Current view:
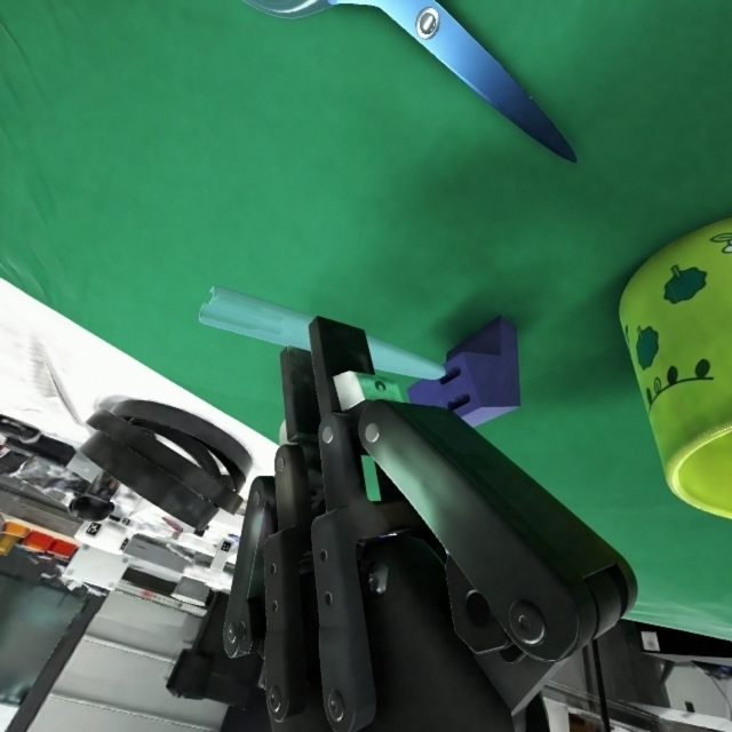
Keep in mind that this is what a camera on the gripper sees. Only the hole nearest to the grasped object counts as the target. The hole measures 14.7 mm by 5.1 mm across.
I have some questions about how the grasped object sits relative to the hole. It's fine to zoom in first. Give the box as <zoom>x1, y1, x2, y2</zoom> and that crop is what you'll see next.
<zoom>350, 310, 470, 430</zoom>
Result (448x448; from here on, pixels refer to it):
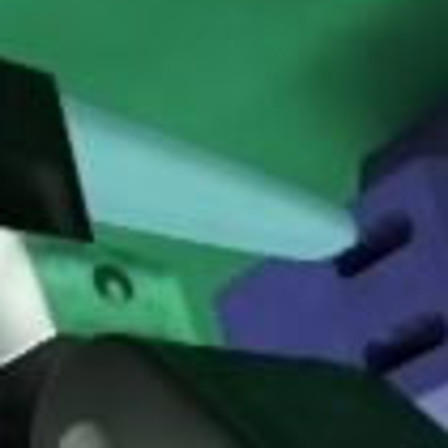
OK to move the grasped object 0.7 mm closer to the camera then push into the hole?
Not yet. Swing the grasped object's rear end 9 degrees down in the image and 3 degrees farther from the camera, pivoting on its leading end. Twist it 3 degrees clockwise, as seen from its rear end. Then make that move, and push it straight in.
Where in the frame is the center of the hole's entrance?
(372, 244)
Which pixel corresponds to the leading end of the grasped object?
(347, 241)
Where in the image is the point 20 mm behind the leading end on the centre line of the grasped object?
(241, 209)
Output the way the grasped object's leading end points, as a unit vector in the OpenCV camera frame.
[0.78, 0.21, 0.59]
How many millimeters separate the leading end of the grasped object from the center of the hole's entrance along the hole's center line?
4.0 mm
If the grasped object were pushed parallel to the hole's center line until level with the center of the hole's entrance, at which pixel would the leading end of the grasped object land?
(368, 242)
